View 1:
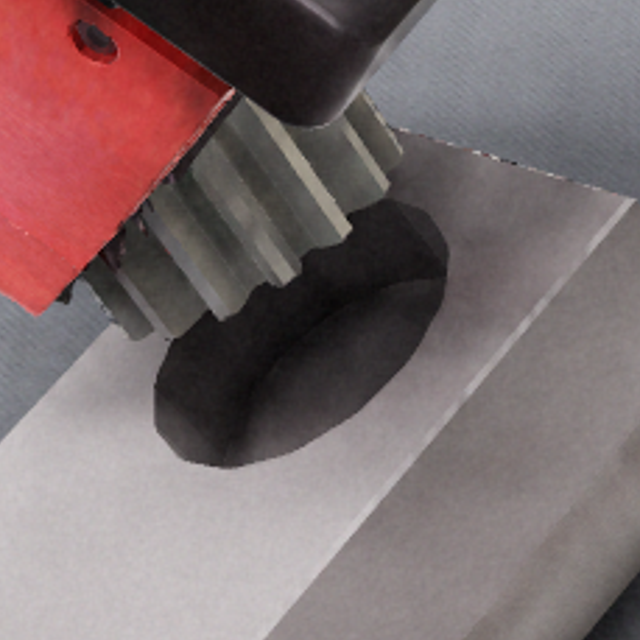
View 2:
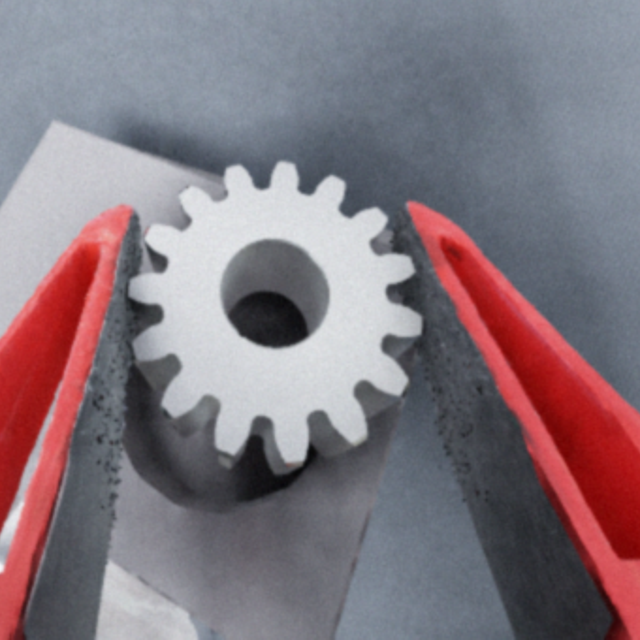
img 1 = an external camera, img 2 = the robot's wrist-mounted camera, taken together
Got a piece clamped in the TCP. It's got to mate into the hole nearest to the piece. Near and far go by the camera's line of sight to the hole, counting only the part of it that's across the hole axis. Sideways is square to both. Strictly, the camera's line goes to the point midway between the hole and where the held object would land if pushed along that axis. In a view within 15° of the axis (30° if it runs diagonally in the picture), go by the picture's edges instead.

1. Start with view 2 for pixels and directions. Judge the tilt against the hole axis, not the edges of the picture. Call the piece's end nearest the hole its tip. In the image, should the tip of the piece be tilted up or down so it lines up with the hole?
up

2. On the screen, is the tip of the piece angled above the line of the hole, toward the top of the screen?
No

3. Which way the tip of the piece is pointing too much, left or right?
It points too much to the left.

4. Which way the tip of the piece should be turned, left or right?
It should be turned to the right.

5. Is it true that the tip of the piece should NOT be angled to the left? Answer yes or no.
yes

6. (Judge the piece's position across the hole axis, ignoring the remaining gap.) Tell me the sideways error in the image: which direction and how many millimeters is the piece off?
Right, 10 mm

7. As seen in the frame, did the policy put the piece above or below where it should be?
Above

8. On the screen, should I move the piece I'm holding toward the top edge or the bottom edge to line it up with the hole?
bottom

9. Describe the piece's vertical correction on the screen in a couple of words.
Move it down
